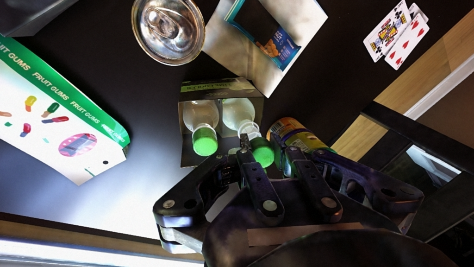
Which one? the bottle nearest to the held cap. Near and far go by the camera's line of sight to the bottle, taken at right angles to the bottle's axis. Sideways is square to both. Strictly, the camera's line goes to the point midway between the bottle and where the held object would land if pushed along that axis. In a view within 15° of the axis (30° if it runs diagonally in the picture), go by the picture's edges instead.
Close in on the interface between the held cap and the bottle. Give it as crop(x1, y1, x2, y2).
crop(210, 100, 310, 200)
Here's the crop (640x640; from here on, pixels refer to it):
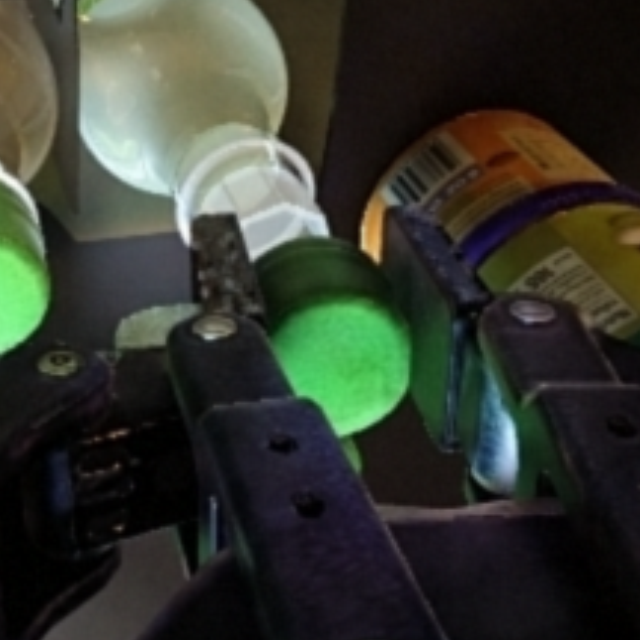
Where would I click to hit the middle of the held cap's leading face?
(310, 309)
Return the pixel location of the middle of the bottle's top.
(276, 255)
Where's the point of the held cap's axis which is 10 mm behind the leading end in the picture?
(321, 341)
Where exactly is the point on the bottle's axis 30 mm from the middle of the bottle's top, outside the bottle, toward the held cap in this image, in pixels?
(340, 365)
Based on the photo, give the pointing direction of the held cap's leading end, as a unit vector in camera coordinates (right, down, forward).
[-0.06, -0.39, 0.92]
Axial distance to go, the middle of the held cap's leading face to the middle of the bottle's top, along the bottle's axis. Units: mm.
16.1 mm
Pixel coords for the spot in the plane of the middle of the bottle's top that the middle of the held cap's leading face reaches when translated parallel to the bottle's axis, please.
(278, 255)
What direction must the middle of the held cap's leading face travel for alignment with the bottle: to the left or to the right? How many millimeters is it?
0.3 mm left
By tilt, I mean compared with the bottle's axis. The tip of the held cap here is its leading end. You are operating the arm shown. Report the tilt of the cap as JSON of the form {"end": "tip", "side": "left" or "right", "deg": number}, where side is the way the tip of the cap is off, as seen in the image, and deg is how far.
{"end": "tip", "side": "right", "deg": 5}
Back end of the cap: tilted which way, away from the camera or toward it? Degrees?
Toward the camera, 12°
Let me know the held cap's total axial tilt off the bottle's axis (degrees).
13
